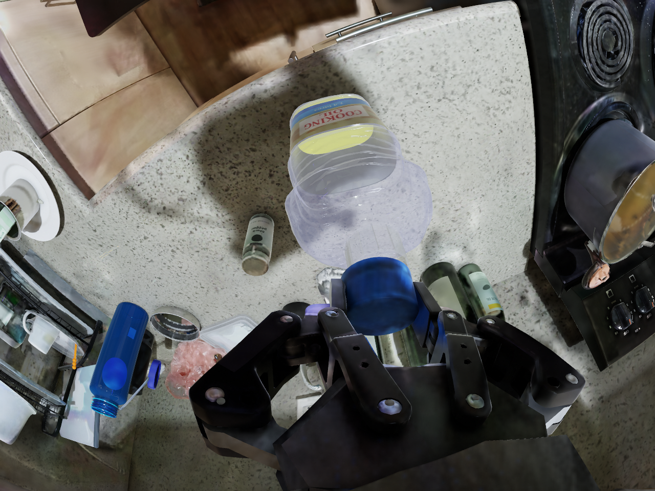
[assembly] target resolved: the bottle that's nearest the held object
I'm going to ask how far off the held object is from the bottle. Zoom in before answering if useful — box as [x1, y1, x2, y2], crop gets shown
[330, 220, 450, 340]
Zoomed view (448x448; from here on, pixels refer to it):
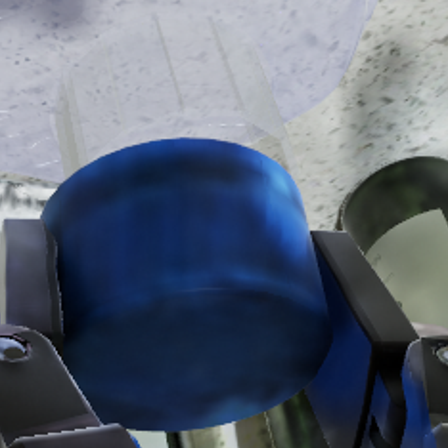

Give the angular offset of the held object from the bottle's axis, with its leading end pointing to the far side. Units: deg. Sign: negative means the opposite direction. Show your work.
If it were straight, the held object would be seen about 50° from end-on
It's seen about 54° from end-on
Its rear end leans 54 - 50 = 4° to the far side, so its leading end points to the near side
Answer: -4

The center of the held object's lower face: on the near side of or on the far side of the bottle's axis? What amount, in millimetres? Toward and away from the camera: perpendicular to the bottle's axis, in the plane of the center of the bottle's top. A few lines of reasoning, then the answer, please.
Leading end at (169, 221), bottle at (186, 193)
Gap along the axis ≈ 1.8 mm
Pushed straight on, it lands at (167, 213)
Its miss has a component of 14.1 px to the far side
Scale that way ≈ 4.14 px/mm
Offset = 14.1 / 4.14 = 3.4 mm
Answer: far side, 3.4 mm

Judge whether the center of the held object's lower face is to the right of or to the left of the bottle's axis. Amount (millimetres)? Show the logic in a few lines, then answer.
Leading end at (169, 221), bottle at (186, 193)
Gap along the axis ≈ 1.8 mm
Pushed straight on, it lands at (167, 213)
Its miss has a component of 23.1 px left
Scale that way ≈ 6.42 px/mm
Offset = 23.1 / 6.42 = 3.6 mm
Answer: left, 3.6 mm

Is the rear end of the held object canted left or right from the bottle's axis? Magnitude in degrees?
left, 5 deg
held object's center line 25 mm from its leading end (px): (188, 360)
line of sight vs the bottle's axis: 49 deg
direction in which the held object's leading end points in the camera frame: [-0.01, -0.73, 0.69]
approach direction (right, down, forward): [-0.07, -0.67, 0.74]
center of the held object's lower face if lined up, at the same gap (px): (188, 202)
